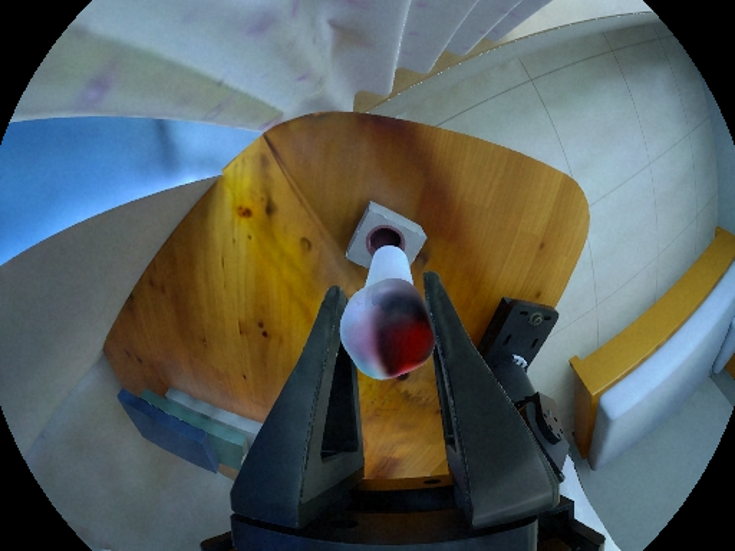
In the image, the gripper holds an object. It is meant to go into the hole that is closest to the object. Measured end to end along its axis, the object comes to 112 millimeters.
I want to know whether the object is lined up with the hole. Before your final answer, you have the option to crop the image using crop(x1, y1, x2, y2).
crop(260, 140, 460, 340)
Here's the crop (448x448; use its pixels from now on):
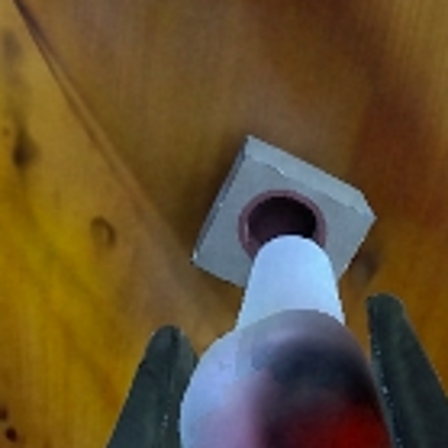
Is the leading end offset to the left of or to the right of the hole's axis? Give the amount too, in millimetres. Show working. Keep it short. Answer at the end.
Leading end at (292,273), hole at (282,231)
Gap along the axis ≈ 25.0 mm
Pushed straight in, it lands at (289,244)
Its miss has a component of 6.4 px to the right
Scale that way ≈ 2.9 px/mm
Offset = 6.4 / 2.9 = 2.2 mm
Answer: right, 2.2 mm
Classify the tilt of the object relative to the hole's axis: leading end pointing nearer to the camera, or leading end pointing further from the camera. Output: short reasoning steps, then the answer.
Leading end at (292,273)
50 mm back along its center line: (293,325)
If it were straight, that would be at (300,358)
The difference has a component of 31.7 px nearer to the camera
At about 3.75 px/mm, that's 31.7 / 3.75 = 8.5 mm
Its tail end leans asin(8.5 / 50) = 10° that way, so its leading end points further from the camera
Answer: further
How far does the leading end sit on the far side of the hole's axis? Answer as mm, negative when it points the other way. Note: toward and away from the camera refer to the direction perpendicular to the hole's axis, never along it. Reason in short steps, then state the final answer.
Leading end at (292,273), hole at (282,231)
Gap along the axis ≈ 25.0 mm
Pushed straight in, it lands at (289,244)
Its miss has a component of 13.8 px further from the camera
Scale that way ≈ 2.73 px/mm
Offset = 13.8 / 2.73 = 5.1 mm
Answer: 5.1
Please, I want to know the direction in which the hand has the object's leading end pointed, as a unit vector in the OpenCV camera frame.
[0.08, -0.29, 0.96]
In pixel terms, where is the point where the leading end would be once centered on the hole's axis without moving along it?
(284,258)
